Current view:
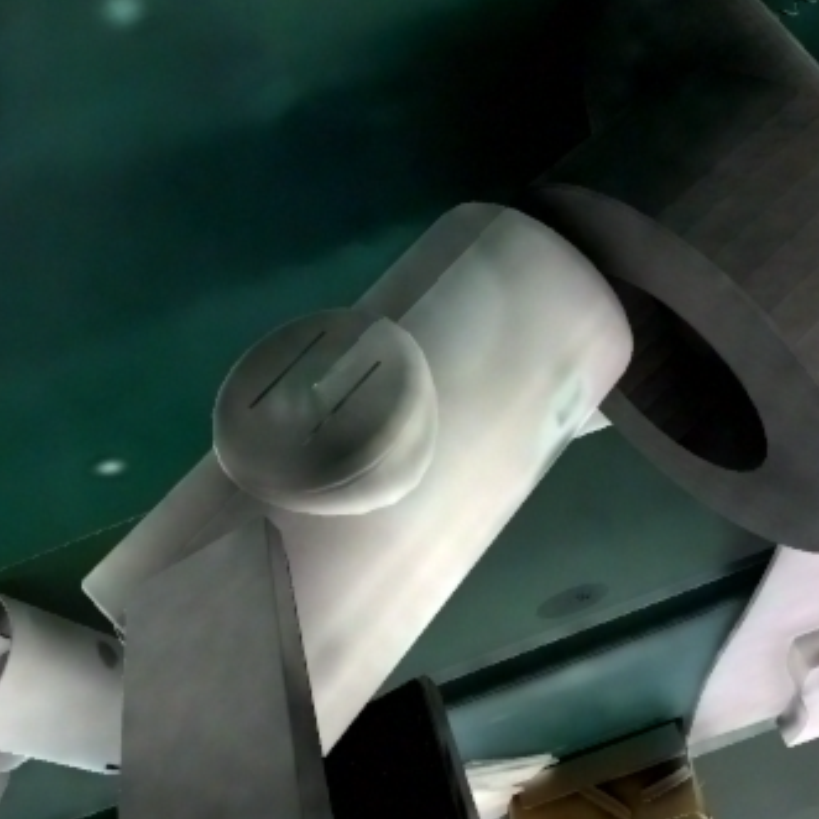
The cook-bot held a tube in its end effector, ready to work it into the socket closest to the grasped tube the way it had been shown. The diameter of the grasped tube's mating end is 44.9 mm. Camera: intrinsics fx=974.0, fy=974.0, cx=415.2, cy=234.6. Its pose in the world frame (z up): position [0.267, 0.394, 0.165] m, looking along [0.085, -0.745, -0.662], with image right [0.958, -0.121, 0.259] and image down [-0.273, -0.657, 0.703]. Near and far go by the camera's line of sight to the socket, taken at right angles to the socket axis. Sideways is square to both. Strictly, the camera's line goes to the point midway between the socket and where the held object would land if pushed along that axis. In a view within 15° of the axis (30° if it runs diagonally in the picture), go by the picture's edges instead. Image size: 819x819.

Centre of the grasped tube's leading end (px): (538, 285)
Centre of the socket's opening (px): (661, 372)
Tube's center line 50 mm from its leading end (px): (366, 481)
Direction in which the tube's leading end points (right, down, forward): [0.64, -0.65, 0.42]
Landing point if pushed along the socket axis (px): (554, 271)
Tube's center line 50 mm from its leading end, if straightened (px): (335, 456)
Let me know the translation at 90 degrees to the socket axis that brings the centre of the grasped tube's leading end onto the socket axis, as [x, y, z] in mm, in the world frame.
[11.6, -6.4, 24.2]
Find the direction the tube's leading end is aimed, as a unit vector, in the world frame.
[0.82, 0.04, -0.57]
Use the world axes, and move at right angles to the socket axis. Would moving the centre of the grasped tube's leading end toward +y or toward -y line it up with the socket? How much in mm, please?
-y, 6.4 mm
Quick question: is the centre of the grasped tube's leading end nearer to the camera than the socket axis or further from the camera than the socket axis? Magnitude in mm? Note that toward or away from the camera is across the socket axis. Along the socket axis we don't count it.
Further, 5.5 mm
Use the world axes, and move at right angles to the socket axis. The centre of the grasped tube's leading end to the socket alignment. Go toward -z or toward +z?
+z
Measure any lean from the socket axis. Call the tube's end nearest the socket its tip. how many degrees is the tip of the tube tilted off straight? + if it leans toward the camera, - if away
-7°
